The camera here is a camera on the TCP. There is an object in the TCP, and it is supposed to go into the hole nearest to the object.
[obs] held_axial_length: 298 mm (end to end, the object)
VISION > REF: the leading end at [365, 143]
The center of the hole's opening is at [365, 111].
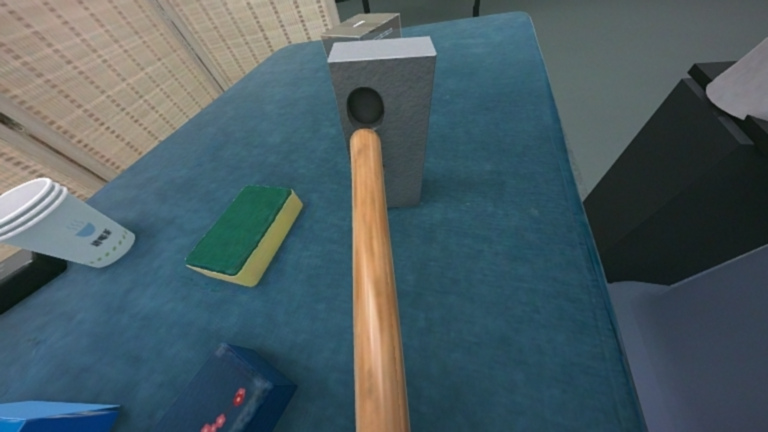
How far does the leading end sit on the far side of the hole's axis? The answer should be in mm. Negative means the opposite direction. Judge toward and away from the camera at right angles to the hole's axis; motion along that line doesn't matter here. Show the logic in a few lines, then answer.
Leading end at [365, 143], hole at [365, 111]
Gap along the axis ≈ 22.4 mm
Pushed straight in, it lands at [366, 125]
Its miss has a component of 14.0 px away from the camera
Scale that way ≈ 1.28 px/mm
Offset = 14.0 / 1.28 = 10.9 mm
Final answer: 10.9
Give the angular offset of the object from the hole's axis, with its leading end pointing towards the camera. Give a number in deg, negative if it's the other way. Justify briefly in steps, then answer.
Leading end at [365, 143]
50 mm back along its center line: [369, 203]
If it were straight, that would be at [362, 197]
The difference has a component of 6.2 px away from the camera
At about 1.15 px/mm, that's 6.2 / 1.15 = 5.4 mm
Its tail end leans asin(5.4 / 50) = 6° that way, so its leading end points towards the camera
Final answer: 6
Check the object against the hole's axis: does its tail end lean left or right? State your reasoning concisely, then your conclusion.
Leading end at [365, 143]
50 mm back along its center line: [369, 203]
If it were straight, that would be at [362, 197]
The difference has a component of 7.8 px right
At about 1.75 px/mm, that's 7.8 / 1.75 = 4.5 mm
Its tail end leans asin(4.5 / 50) = 5° that way, so its leading end points left
Final answer: right
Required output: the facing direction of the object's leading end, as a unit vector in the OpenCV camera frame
[-0.09, -0.86, 0.50]
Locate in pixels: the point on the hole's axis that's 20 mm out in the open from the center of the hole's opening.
[364, 126]
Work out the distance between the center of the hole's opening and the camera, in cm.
17.9 cm
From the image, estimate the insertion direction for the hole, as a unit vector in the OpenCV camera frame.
[-0.01, -0.80, 0.60]
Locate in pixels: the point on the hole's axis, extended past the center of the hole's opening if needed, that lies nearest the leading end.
[364, 128]
